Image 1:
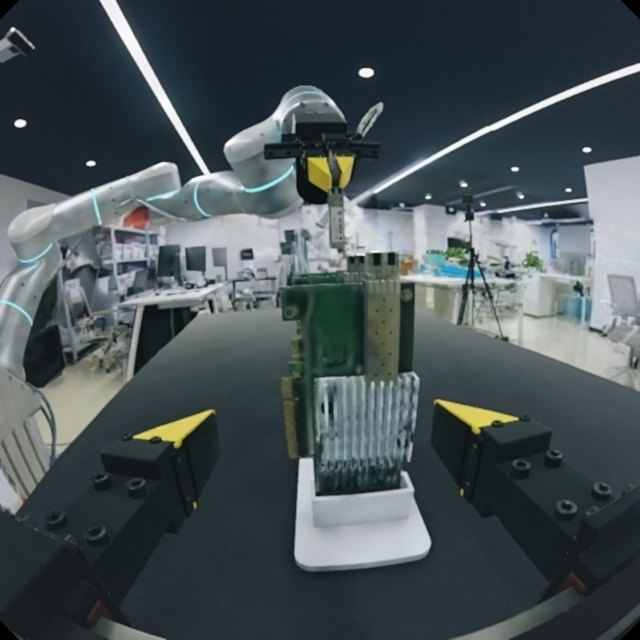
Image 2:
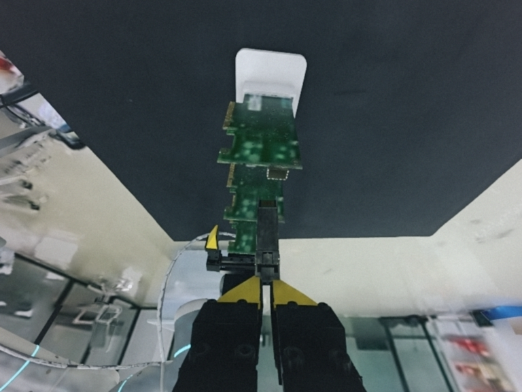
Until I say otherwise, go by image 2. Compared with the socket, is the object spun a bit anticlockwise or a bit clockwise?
anticlockwise

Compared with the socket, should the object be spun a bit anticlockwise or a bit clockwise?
clockwise

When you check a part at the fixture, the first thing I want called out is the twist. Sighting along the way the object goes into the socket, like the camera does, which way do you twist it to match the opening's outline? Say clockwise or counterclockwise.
clockwise

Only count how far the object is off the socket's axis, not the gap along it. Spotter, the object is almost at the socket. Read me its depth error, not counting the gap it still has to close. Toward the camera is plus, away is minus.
-5 mm

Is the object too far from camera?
Yes

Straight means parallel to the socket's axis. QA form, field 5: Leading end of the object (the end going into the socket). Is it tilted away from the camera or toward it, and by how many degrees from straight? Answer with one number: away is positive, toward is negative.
-3°

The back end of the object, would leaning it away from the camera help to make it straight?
No

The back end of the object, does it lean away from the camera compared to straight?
Yes

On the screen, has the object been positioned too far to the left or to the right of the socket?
It has been positioned too far to the left.
